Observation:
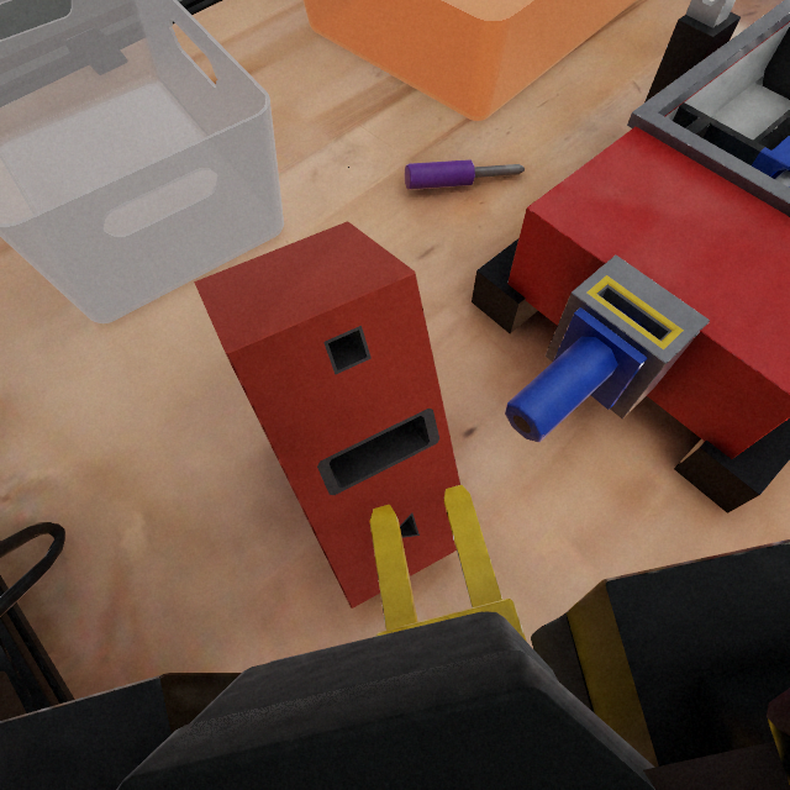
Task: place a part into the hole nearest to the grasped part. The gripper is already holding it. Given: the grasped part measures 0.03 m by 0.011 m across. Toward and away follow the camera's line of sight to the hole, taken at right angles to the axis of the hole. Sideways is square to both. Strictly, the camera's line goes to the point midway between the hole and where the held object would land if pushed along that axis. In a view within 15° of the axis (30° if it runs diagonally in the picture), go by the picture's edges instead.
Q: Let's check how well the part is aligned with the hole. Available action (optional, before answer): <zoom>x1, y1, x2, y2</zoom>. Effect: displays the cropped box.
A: <zoom>230, 280, 580, 630</zoom>
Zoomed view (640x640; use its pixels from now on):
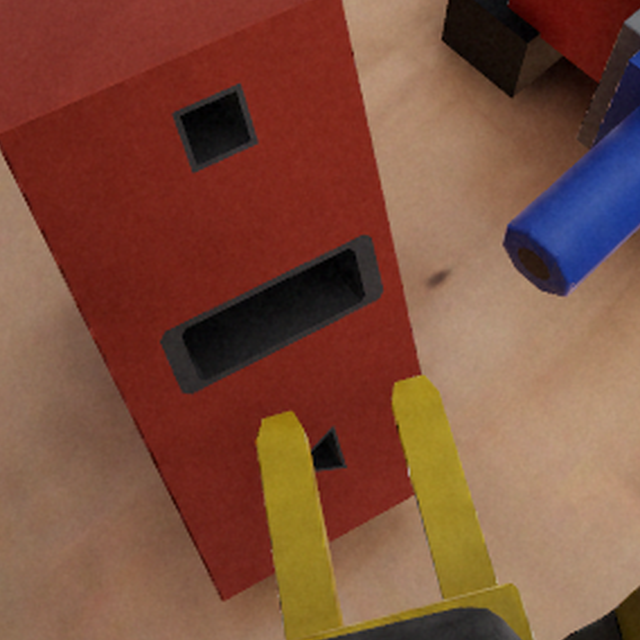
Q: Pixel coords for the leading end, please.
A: [343, 398]
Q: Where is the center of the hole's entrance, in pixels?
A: [276, 314]
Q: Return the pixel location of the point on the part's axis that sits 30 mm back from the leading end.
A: [390, 604]
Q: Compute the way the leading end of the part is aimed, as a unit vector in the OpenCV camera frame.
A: [-0.16, -0.70, 0.70]
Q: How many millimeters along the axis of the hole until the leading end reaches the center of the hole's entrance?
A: 27.3 mm
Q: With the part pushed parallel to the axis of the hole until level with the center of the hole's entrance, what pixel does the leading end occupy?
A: [266, 289]
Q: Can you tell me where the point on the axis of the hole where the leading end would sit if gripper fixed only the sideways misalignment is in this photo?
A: [353, 424]
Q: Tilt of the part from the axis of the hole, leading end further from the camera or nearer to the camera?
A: Nearer
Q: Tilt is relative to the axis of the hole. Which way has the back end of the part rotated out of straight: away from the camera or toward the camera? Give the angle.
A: Away from the camera, 4°
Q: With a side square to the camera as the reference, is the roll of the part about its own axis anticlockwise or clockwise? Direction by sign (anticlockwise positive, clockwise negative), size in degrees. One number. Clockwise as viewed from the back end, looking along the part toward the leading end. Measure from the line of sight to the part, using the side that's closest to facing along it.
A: +4
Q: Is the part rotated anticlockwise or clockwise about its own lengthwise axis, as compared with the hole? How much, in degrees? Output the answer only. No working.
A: Anticlockwise, 3°
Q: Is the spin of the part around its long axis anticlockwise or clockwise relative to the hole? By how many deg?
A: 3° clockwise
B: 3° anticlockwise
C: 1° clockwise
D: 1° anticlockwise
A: B
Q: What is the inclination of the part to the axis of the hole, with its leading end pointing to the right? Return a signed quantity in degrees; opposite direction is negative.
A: +19
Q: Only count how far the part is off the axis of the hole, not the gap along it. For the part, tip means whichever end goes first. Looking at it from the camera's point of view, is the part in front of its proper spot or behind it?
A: front
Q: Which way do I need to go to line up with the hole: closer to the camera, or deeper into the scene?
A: Deeper into the scene.
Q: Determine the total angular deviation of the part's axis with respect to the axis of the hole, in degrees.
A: 19°
